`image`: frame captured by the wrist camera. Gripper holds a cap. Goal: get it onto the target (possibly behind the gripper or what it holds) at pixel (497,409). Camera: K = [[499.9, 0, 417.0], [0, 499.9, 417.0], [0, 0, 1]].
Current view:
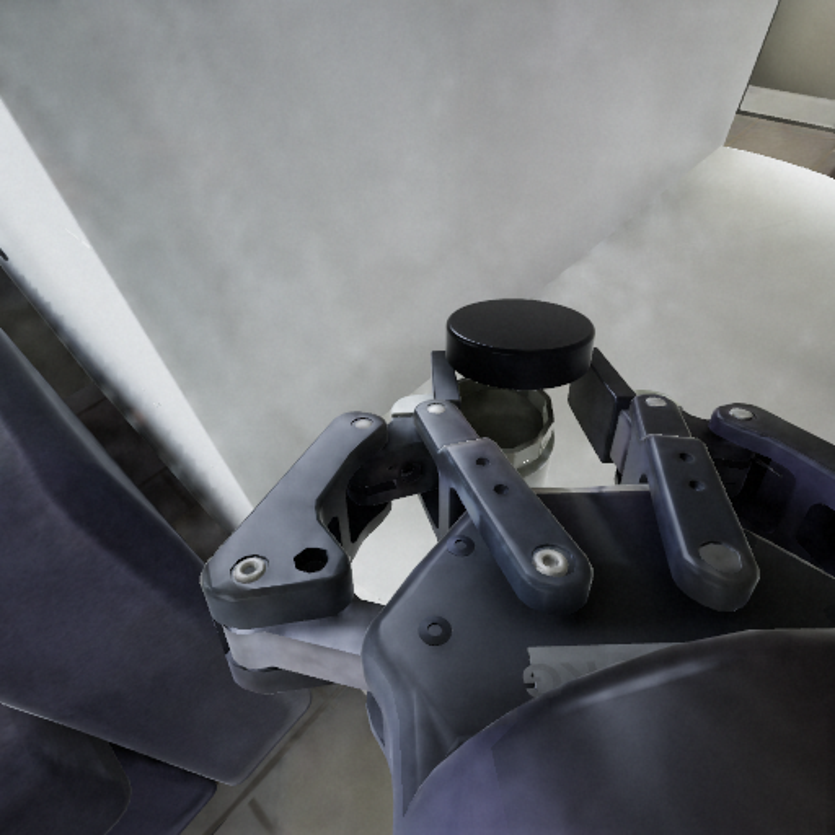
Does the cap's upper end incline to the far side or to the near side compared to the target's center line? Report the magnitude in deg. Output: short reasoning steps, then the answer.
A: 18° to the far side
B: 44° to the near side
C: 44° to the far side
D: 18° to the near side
If it were straight, the cap would be seen about 47° from end-on
It's seen about 65° from end-on
Its upper end leans 65 - 47 = 18° to the far side, so its lower end points to the near side
Answer: A
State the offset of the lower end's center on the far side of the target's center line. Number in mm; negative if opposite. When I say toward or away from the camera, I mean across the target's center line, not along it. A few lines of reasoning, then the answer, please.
Lower end at (516, 356), target at (497, 409)
Gap along the axis ≈ 21.3 mm
Pushed straight on, it lands at (511, 401)
Its miss has a component of 8.9 px to the far side
Scale that way ≈ 2.12 px/mm
Offset = 8.9 / 2.12 = 4.2 mm
Answer: +4.2
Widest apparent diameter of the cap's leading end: 144 px
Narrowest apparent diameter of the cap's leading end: 60 px
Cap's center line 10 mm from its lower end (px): (519, 327)
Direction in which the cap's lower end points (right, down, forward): [0.02, 0.85, 0.53]
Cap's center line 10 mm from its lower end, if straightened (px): (519, 332)
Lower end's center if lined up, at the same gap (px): (500, 364)
